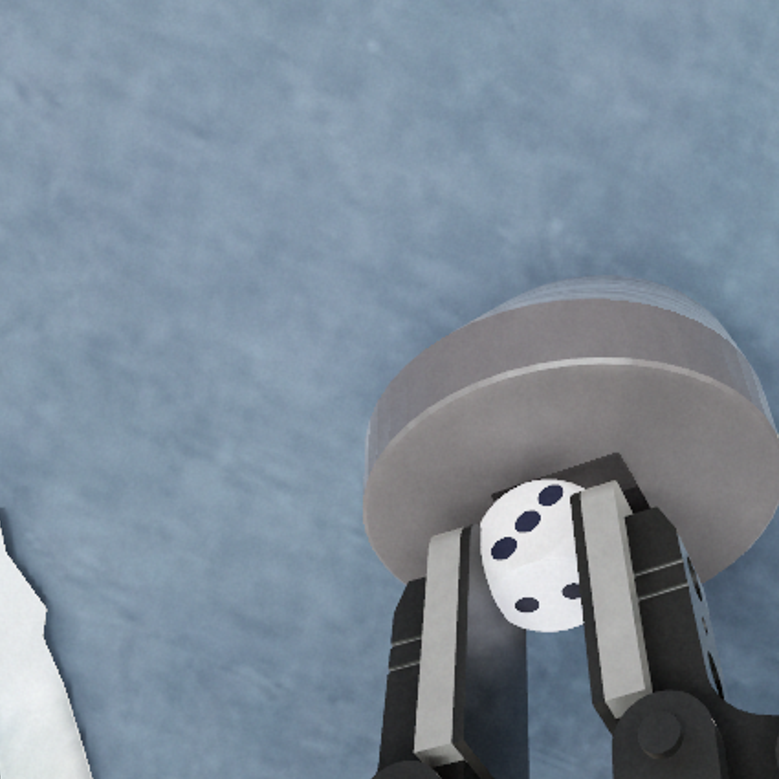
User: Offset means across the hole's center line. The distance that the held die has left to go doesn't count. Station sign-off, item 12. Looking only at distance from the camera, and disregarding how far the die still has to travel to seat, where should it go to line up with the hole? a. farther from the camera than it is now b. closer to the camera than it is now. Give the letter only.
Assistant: a

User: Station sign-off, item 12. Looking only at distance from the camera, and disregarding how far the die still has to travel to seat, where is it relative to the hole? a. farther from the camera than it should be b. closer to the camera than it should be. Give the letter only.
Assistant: b

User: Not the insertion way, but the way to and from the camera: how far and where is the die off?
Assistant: 6.8 mm too close to the camera

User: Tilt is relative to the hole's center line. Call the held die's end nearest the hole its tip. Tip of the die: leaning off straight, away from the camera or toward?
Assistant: Away

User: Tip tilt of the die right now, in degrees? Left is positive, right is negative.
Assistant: -3°

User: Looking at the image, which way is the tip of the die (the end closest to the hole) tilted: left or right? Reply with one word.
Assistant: right

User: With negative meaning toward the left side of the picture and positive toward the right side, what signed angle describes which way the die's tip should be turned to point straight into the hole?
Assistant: -3°

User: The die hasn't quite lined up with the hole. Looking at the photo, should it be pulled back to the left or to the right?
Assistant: It should be pulled back to the right.

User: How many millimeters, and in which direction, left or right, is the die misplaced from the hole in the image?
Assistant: 5.1 mm, left
